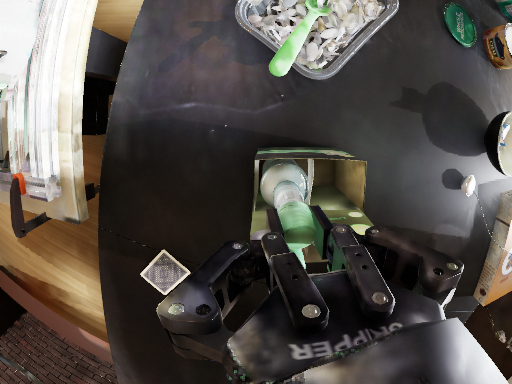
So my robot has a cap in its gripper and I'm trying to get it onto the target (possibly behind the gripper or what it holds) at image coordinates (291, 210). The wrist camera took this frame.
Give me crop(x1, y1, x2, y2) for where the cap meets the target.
crop(240, 160, 340, 260)
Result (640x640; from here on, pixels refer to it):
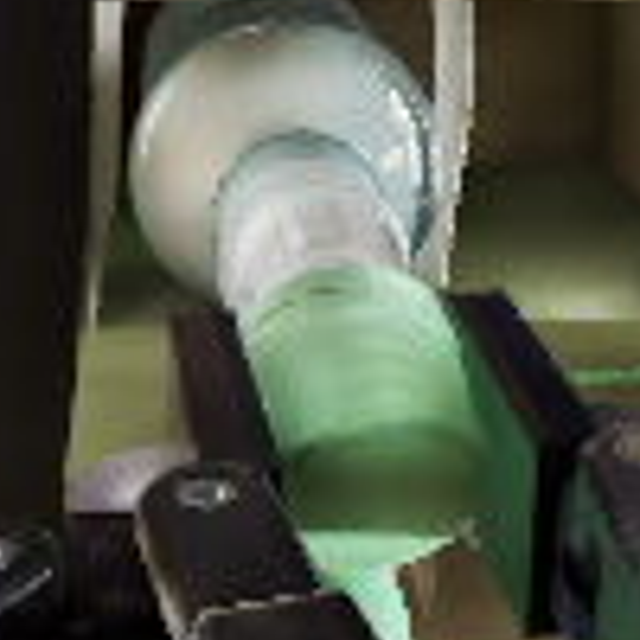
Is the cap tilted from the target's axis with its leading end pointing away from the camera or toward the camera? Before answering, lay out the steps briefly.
If it were straight, the cap would be seen about 23° from end-on
It's seen about 46° from end-on
Its rear end leans 46 - 23 = 23° away from the camera, so its leading end points toward the camera
Answer: toward
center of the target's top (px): [330, 325]
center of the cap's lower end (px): [336, 346]
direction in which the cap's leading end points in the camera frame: [-0.07, -0.64, 0.77]
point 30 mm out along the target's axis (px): [360, 434]
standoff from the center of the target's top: 10.8 mm
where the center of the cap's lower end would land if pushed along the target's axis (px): [326, 312]
